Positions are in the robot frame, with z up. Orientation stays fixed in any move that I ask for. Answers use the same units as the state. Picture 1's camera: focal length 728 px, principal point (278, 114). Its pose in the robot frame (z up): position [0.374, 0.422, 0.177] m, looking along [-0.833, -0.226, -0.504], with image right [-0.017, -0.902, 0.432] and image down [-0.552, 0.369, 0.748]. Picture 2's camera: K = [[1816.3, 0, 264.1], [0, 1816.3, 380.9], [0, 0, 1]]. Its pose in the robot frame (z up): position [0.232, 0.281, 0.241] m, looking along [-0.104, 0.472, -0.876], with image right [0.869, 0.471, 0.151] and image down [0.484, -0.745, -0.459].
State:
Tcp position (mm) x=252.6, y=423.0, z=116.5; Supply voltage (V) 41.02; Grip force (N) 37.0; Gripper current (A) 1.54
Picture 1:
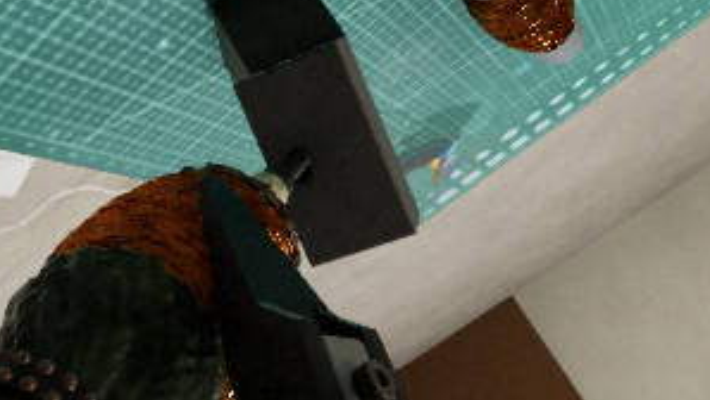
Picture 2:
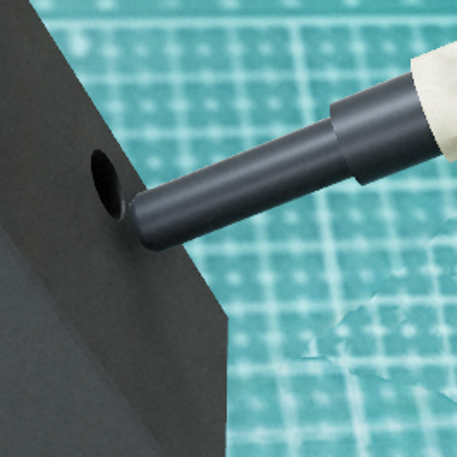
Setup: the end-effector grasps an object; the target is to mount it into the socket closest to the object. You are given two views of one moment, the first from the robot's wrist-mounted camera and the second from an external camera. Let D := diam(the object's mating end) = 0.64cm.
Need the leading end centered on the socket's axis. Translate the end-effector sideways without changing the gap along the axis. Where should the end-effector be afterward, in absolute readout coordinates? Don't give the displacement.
x=248.9, y=425.2, z=119.4

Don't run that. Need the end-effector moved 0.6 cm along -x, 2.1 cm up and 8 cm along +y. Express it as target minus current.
x=-6.0, y=80.0, z=21.0
